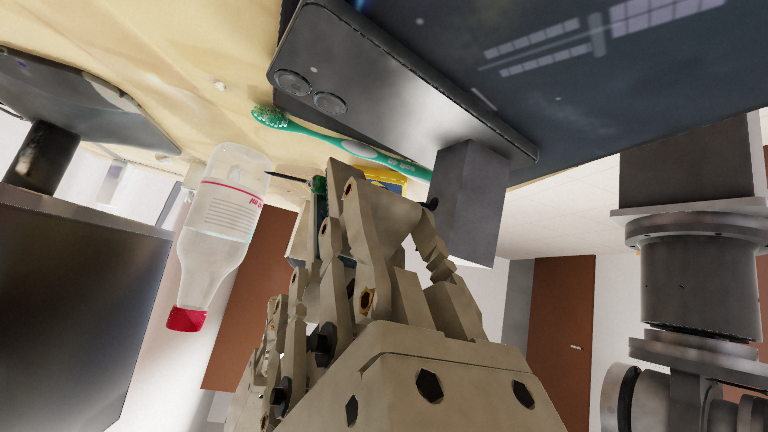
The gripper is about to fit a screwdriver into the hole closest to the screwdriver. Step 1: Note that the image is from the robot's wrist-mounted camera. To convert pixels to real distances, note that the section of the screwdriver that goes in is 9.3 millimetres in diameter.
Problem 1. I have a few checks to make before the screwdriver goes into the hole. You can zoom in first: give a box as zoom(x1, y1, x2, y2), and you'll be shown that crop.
zoom(380, 150, 480, 250)
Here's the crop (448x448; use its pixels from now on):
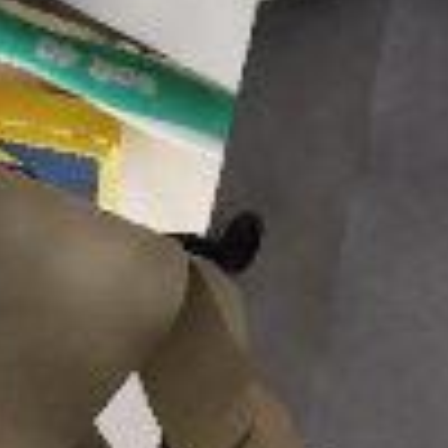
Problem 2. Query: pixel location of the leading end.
(205, 266)
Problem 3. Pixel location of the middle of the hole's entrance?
(239, 242)
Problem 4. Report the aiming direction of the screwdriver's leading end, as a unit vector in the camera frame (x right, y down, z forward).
[0.76, 0.14, 0.63]
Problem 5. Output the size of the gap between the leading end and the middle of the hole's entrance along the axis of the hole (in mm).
2.4 mm
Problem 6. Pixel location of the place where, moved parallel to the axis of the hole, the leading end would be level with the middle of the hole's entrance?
(217, 271)
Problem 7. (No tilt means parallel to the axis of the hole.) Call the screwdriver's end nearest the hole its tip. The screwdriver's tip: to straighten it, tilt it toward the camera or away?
Toward, by 13°.
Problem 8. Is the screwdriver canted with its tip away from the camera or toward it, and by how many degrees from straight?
Tip away from the camera, 13°
